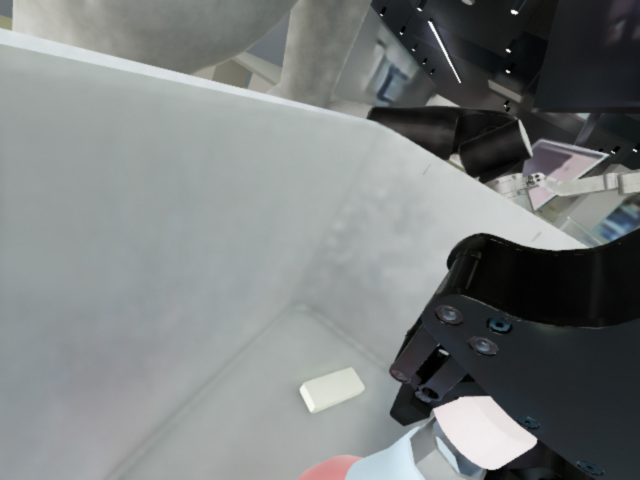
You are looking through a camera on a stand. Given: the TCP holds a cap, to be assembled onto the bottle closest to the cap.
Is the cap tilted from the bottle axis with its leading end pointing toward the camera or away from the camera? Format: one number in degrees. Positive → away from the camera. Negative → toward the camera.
0
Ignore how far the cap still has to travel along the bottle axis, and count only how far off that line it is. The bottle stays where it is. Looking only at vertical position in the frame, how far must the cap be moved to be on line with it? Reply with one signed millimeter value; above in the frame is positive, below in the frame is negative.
-3.8 mm
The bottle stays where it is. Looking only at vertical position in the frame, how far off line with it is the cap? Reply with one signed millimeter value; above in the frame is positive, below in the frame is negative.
+3.8 mm
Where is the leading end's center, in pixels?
(466, 422)
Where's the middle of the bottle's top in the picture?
(458, 445)
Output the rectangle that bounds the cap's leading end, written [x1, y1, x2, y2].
[431, 383, 504, 470]
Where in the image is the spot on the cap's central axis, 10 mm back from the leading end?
(485, 407)
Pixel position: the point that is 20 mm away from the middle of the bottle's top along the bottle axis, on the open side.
(496, 416)
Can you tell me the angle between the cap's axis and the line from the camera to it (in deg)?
57°
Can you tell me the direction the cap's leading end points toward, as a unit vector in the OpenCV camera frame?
[-0.45, 0.77, 0.45]
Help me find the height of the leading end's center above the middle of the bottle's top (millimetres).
9.1 mm
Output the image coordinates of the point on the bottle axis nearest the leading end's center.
(474, 432)
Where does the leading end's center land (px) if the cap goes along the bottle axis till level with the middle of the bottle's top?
(450, 434)
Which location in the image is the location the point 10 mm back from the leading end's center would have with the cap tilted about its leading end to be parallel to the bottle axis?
(485, 407)
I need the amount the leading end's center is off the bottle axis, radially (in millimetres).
3.8 mm
